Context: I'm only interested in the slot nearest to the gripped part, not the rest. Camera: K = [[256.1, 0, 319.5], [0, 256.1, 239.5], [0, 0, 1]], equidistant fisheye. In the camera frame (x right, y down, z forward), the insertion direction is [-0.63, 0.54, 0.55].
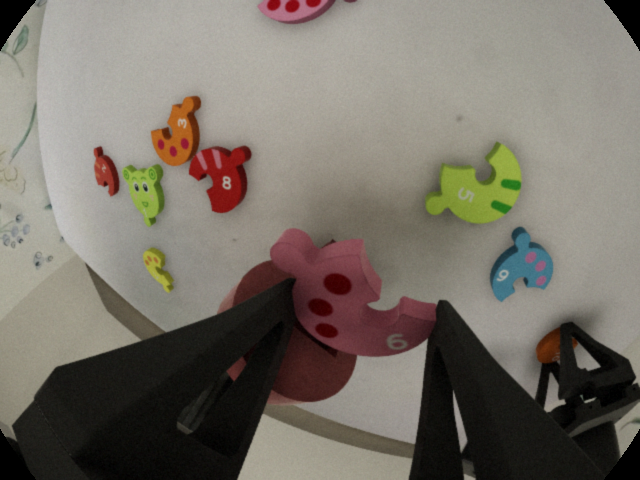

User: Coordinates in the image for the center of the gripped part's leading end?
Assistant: (318, 330)
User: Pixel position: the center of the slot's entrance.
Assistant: (304, 325)
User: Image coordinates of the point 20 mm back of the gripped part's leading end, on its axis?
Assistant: (355, 312)
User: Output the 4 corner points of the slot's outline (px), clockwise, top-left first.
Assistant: (272, 289), (340, 343), (335, 357), (264, 301)
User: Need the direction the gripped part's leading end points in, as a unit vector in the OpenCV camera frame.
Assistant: [-0.63, 0.53, 0.56]
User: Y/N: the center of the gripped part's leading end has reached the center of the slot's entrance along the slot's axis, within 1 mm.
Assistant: No
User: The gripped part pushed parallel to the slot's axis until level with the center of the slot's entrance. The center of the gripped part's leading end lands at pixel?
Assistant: (294, 341)
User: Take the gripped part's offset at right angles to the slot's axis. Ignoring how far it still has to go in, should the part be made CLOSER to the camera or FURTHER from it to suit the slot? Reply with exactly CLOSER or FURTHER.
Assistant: FURTHER
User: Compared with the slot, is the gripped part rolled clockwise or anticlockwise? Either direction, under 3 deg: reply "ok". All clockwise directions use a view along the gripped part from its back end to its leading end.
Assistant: ok
